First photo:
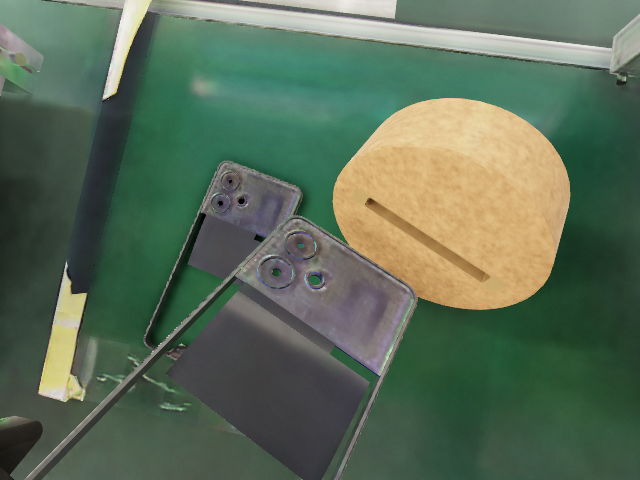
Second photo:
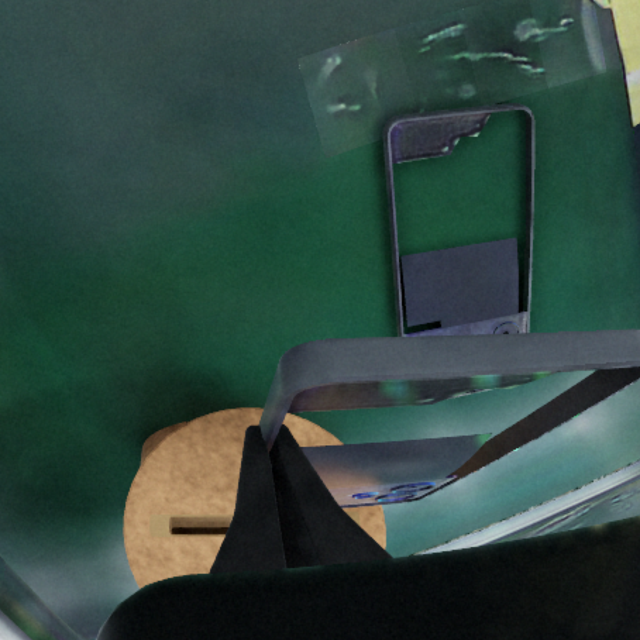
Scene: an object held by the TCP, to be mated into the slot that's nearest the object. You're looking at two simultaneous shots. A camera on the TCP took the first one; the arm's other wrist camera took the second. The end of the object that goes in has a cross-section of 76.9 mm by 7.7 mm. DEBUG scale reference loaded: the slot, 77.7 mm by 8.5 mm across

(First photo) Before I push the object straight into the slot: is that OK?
Not yet. Tilt the object's rear end 9° away from the camera, pivoting on its leading end. Turn it 2° clockwise, as seen from its rear end. Move the object 28 mm right and 2 mm away from the camera. Then push it straight in.
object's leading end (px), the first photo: [354, 253]
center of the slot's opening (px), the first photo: [425, 239]
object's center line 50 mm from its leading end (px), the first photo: [303, 327]
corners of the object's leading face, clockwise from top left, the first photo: [300, 212], [416, 286], [409, 293], [297, 221]
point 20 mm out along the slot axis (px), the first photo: [410, 265]
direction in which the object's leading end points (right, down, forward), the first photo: [0.49, -0.60, 0.63]
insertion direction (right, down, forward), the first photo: [0.53, -0.68, 0.50]
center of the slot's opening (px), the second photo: [256, 525]
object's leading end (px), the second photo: [329, 501]
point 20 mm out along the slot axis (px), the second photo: [259, 512]
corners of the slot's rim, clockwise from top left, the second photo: [169, 516], [340, 513], [342, 531], [169, 534]
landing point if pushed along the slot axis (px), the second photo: [317, 523]
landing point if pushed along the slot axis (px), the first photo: [382, 211]
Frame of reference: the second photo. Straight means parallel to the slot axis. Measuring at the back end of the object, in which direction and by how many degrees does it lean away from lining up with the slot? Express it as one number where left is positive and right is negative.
-4°
